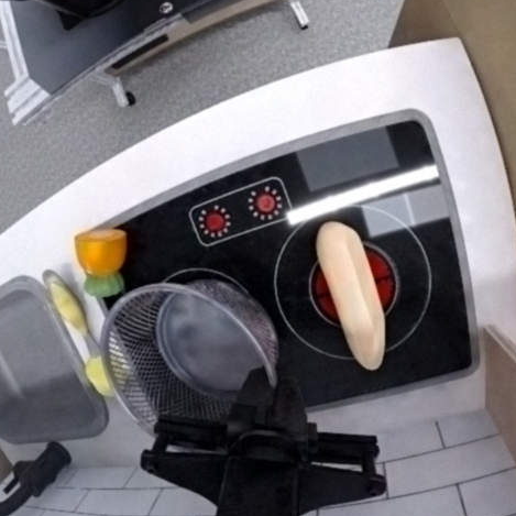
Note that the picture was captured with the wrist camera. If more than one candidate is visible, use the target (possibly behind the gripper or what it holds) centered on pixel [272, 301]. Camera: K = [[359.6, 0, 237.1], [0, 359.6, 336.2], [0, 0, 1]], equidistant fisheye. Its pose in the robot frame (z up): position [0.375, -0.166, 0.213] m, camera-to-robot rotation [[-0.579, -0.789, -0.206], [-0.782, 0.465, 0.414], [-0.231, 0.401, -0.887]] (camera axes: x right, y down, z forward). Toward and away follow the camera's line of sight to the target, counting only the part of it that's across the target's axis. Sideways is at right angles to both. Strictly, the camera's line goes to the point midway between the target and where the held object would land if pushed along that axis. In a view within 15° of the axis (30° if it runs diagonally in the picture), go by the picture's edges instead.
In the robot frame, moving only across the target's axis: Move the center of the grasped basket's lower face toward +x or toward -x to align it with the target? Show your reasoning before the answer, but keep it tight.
Move to the right ≈ 19.2 mm, along [-0.90, -0.44, 0.00]
Move further from the camera ≈ -31.9 mm, along [-0.44, 0.90, 0.00]
x: 19.2 × -0.9 + -31.9 × -0.44 = -3.2 mm
Answer: -x
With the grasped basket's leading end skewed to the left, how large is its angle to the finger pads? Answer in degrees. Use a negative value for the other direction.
-12
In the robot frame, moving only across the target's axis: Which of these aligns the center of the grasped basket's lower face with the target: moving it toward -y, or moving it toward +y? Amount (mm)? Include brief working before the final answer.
Move to the right ≈ 19.2 mm, along [-0.90, -0.44, 0.00]
Move further from the camera ≈ -31.9 mm, along [-0.44, 0.90, 0.00]
y: 19.2 × -0.44 + -31.9 × 0.9 = -37.2 mm
Answer: -y, 37.2 mm
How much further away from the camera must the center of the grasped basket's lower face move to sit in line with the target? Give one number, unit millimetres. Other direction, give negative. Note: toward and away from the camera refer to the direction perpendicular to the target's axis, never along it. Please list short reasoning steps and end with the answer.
Leading end at [216, 341], target at [272, 301]
Gap along the axis ≈ 32.0 mm
Pushed straight on, it lands at [228, 323]
Its miss has a component of 41.3 px further from the camera
Scale that way ≈ 1.29 px/mm
Offset = 41.3 / 1.29 = 32.0 mm
Answer: -32.0
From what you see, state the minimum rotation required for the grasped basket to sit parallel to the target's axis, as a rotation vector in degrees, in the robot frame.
[7, -2, 0]
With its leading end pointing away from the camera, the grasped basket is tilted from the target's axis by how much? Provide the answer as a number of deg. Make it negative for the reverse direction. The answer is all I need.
-6
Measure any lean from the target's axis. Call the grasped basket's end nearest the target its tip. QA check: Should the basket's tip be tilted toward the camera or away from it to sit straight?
The tip should be tilted 6° away from the camera.
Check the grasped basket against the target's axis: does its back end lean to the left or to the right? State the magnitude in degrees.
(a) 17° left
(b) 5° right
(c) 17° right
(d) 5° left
d
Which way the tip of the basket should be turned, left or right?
It should be turned to the left.
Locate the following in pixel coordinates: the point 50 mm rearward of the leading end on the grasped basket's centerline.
[179, 381]
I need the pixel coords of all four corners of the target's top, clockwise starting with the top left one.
[78, 245], [419, 115], [472, 369], [168, 431]
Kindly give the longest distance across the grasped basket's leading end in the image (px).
128 px
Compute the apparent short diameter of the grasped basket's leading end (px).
104 px
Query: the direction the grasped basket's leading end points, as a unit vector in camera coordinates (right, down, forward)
[0.35, -0.43, 0.83]
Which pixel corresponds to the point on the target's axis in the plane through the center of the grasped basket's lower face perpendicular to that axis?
[265, 317]
